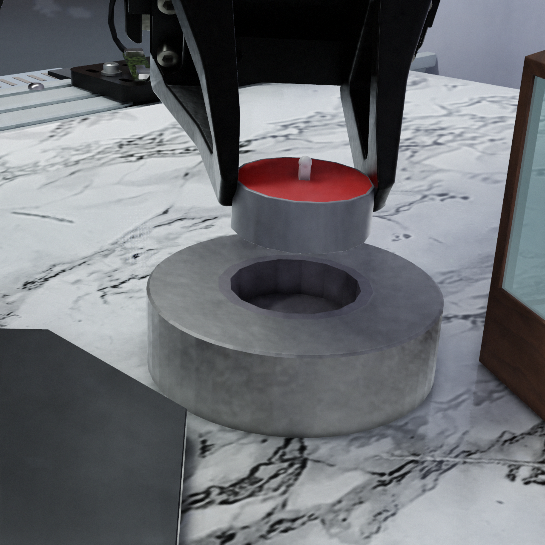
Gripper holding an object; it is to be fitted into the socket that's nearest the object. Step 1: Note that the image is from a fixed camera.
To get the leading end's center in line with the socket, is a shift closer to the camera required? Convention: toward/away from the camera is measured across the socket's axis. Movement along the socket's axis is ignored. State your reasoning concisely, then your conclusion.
Leading end at x=299, y=226, socket at x=295, y=284
Gap along the axis ≈ 25.9 mm
Pushed straight in, it lands at x=294, y=311
Its miss has a component of 26.5 px closer to the camera
Scale that way ≈ 1.45 px/mm
Offset = 26.5 / 1.45 = 18.3 mm
Answer: No

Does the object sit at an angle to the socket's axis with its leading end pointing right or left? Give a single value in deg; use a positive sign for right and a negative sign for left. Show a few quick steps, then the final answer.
Leading end at x=299, y=226
20 mm back along its center line: x=305, y=157
If it were straight, that would be at x=304, y=156
The difference has a component of 1.6 px right
At about 3.76 px/mm, that's 1.6 / 3.76 = 0.4 mm
Its rear end leans asin(0.4 / 20) = 1° that way, so its leading end points left
Answer: -1

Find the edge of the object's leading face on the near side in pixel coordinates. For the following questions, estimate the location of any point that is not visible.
x=298, y=254

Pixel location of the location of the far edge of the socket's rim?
x=296, y=259

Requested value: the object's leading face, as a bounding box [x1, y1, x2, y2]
[230, 202, 370, 254]

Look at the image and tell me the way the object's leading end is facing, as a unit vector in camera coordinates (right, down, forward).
[-0.07, 0.91, 0.41]

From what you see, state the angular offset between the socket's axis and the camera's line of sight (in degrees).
66 degrees

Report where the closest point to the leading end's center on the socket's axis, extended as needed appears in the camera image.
x=300, y=204
